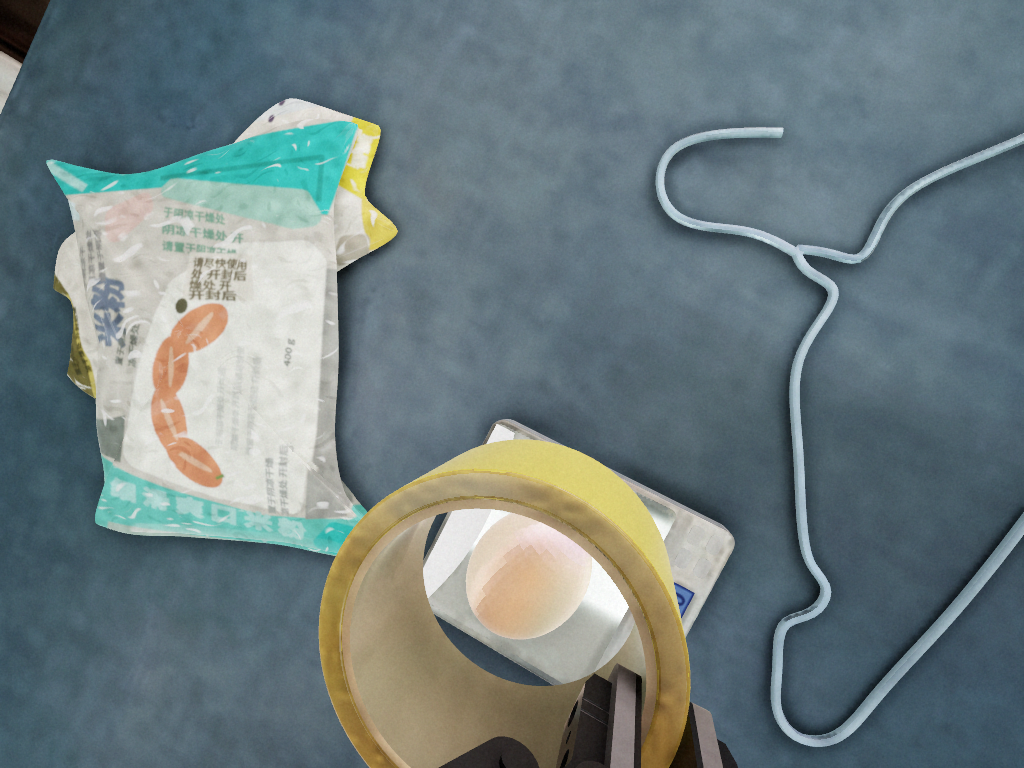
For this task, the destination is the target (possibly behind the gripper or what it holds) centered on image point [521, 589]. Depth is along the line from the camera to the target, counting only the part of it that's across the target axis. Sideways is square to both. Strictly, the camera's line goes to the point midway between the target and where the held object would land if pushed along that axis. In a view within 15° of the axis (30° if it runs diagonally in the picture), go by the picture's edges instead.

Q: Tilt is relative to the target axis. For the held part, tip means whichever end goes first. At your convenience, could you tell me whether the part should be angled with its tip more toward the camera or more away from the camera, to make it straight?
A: Away

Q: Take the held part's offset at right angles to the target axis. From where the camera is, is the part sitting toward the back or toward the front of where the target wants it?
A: front

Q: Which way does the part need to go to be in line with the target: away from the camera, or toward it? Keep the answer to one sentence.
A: It needs to go away from the camera.
